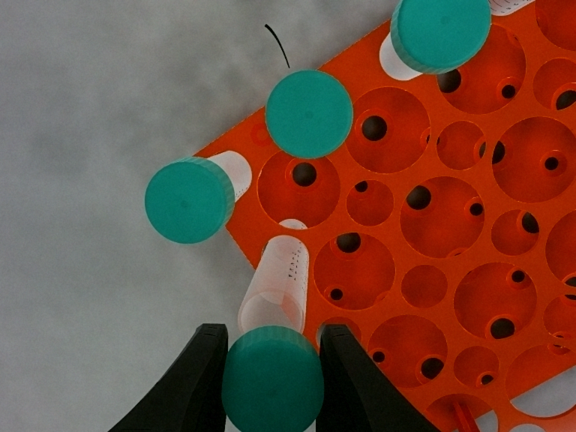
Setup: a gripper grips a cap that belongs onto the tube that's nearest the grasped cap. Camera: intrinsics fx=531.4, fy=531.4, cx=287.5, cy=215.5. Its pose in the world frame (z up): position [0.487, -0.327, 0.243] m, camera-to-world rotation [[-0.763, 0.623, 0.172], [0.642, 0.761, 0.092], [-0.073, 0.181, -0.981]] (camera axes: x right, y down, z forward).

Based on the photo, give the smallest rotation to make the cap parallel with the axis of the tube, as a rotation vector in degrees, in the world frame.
[-2, 10, 0]

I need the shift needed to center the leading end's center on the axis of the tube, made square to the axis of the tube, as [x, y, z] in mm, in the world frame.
[-0.7, -4.6, 0.0]

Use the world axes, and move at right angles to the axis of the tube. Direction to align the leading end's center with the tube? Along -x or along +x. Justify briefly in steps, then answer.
Move right ≈ -3.2 mm, along [-0.60, 0.80, 0.00]
Move to the far side ≈ -3.3 mm, along [0.80, 0.60, 0.00]
x: -3.2 × -0.6 + -3.3 × 0.8 = -0.7 mm
Answer: -x

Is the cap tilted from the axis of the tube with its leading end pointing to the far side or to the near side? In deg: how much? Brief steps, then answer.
If it were straight, the cap would be seen about 28° from end-on
It's seen about 19° from end-on
Its rear end leans 28 - 19 = 9° to the near side, so its leading end points to the far side
Answer: 9° to the far side

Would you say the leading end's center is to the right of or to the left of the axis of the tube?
right

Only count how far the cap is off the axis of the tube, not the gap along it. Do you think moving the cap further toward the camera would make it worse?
No

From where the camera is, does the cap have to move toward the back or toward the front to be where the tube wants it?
front

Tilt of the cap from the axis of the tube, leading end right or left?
left

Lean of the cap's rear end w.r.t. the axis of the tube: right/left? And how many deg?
5° right

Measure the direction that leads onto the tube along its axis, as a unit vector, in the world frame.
[0.00, 0.00, -1.00]

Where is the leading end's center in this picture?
(272, 374)

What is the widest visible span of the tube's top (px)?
68

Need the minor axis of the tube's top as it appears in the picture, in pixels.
63

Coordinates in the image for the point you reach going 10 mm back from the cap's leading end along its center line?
(273, 391)

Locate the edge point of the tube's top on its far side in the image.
(263, 351)

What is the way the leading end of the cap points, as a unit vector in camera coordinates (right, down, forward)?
[-0.04, -0.04, 1.00]

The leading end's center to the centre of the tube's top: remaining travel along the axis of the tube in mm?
20.1 mm

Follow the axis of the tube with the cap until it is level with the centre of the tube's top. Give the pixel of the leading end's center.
(280, 336)
